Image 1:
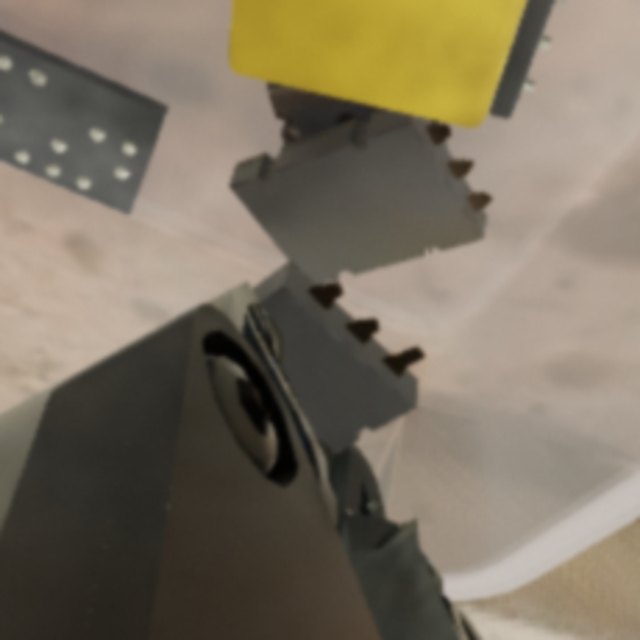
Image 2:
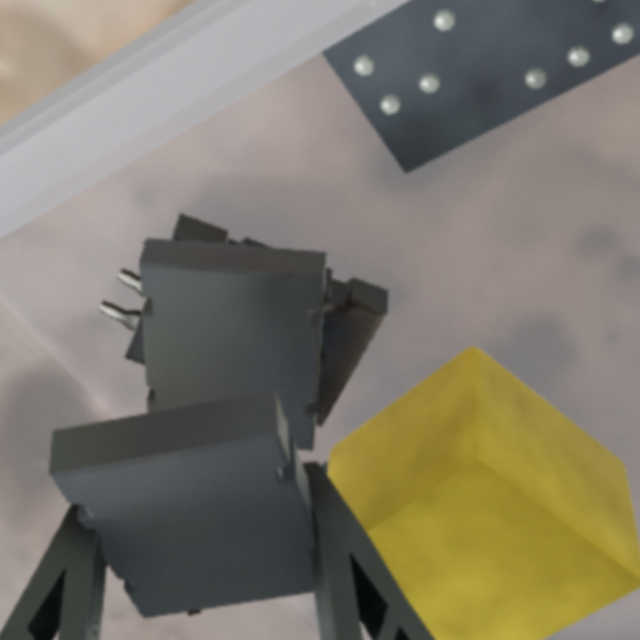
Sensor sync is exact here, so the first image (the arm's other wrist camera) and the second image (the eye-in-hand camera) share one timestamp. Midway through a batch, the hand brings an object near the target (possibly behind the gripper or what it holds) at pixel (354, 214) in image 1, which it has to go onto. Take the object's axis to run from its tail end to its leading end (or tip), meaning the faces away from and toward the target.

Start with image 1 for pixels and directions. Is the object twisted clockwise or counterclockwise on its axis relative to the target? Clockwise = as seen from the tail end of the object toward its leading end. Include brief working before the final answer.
Across its leading end, its midline runs from (206, 321) to (332, 429)
Matched to the target, that would run from (223, 311) to (315, 436)
So it's rolled about 14° counterclockwise
Answer: Counterclockwise

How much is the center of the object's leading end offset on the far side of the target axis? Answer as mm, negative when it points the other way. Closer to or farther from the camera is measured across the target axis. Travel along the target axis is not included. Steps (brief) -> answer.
Image 1: leading end at (271, 377), target at (354, 214)
Image 2: leading end at (203, 490), target at (230, 363)
Let g be the gap along the axis, d the offset away from image 1's camera, and s the offset to the right in image 1
s ≈ -4.5 mm
In image 1 it looks 19.2 mm out along the axis: 0.7 g + 0.72 d + 0.02 s = 19.2
In image 2 it looks 12.0 mm out along the axis: 0.66 g - 0.41 d + 0.63 s = 12.0
Solving: g = 24.4 mm, d = 3.1 mm
Answer: 3.1

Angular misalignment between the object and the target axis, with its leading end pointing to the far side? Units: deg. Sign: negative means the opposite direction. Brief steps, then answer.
If it were straight, the object would be seen about 55° from end-on
It's seen about 42° from end-on
Its tail end leans 55 - 42 = 13° to the near side, so its leading end points to the far side
Answer: 13
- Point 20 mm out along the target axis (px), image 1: (324, 339)
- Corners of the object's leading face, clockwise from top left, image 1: (131, 376), (291, 257), (418, 378), (255, 475)
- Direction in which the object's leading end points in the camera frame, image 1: [0.13, -0.62, 0.77]
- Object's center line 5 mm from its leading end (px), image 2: (203, 538)
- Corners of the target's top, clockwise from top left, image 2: (137, 262), (325, 277), (313, 453), (147, 438)
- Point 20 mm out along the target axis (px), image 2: (203, 495)
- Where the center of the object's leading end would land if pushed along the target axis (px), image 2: (236, 325)
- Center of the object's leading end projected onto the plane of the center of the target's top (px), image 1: (314, 222)
